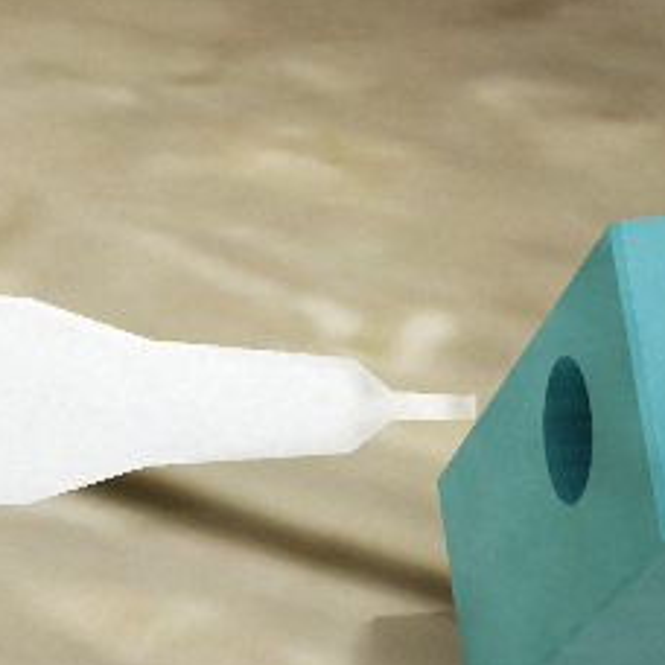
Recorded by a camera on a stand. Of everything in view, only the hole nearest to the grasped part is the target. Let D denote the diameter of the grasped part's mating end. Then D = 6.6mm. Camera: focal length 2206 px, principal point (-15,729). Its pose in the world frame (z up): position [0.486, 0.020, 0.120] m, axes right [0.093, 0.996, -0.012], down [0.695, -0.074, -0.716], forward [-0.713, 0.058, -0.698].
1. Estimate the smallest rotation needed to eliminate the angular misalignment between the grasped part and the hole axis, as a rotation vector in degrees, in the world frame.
[-1, 0, 9]
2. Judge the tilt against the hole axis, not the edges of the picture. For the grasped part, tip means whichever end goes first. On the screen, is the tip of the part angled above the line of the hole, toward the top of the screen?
No
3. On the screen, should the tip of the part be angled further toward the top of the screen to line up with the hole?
Yes
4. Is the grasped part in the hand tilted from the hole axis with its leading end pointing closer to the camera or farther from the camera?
closer
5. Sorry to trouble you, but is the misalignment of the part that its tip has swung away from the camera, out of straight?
No
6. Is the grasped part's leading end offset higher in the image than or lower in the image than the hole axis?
higher
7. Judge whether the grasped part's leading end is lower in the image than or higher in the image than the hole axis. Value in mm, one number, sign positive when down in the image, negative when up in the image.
-1.9
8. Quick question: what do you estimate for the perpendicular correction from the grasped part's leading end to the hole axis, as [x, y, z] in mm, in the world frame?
[0.0, 0.0, -2.4]
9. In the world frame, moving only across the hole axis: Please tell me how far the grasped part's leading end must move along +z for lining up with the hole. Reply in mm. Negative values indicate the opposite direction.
-2.4
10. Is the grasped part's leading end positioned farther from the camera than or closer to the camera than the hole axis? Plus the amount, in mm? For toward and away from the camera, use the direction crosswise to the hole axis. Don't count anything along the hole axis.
1.4 mm closer
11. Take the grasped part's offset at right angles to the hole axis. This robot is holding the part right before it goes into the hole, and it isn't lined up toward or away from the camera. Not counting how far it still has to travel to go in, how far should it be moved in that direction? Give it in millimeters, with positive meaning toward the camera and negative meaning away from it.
-1.4 mm
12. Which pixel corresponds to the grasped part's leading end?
(474,407)
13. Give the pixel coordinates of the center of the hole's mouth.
(567,431)
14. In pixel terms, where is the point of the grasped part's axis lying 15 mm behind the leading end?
(238,404)
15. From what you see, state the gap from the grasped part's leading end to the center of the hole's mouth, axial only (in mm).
6.4
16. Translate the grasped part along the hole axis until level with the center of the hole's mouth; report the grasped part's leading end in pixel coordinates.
(573,400)
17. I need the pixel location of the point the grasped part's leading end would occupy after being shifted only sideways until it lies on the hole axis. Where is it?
(469,437)
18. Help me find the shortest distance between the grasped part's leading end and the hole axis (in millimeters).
2.4
